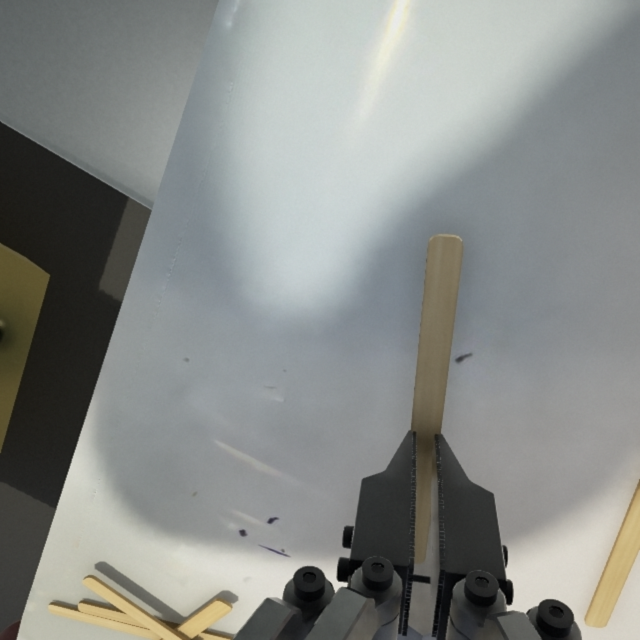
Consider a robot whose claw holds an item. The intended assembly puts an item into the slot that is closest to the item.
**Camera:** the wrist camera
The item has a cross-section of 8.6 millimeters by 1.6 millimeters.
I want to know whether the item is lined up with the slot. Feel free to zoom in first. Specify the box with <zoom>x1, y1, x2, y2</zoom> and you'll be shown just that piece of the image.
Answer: <zoom>340, 500, 470, 630</zoom>
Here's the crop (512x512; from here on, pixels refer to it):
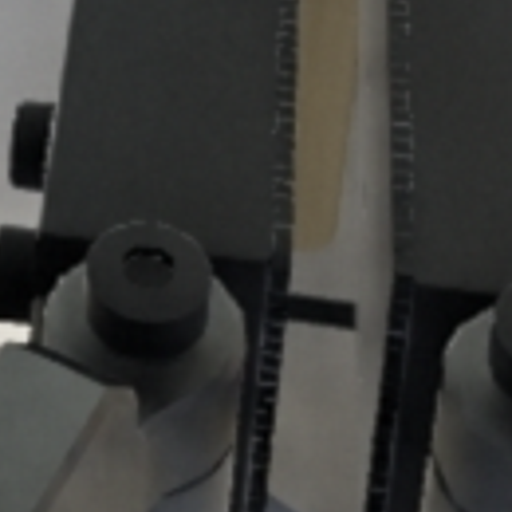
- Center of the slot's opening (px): (332,313)
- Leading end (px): (281,240)
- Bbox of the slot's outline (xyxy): [276, 293, 388, 333]
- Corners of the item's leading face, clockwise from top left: (233,226), (330,238), (330,254), (233,242)
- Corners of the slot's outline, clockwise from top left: (278,293), (388,309), (388,333), (276,317)
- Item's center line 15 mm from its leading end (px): (295,109)
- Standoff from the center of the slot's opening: 0.8 cm
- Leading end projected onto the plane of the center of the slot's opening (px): (274,297)
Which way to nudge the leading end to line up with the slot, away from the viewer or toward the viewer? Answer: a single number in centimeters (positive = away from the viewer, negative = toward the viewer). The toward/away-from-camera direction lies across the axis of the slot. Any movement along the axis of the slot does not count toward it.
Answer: 0.0
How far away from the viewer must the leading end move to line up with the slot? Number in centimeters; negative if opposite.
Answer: 0.0
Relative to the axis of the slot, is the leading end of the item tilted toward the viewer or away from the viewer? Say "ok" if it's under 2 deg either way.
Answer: Toward
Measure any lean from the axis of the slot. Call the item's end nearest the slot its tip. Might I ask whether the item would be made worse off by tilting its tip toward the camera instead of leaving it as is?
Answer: Yes
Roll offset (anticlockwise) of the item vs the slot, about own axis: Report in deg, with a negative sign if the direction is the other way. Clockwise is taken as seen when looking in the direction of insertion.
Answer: 2
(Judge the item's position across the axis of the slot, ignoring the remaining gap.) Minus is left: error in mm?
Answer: -5 mm
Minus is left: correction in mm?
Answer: 5 mm
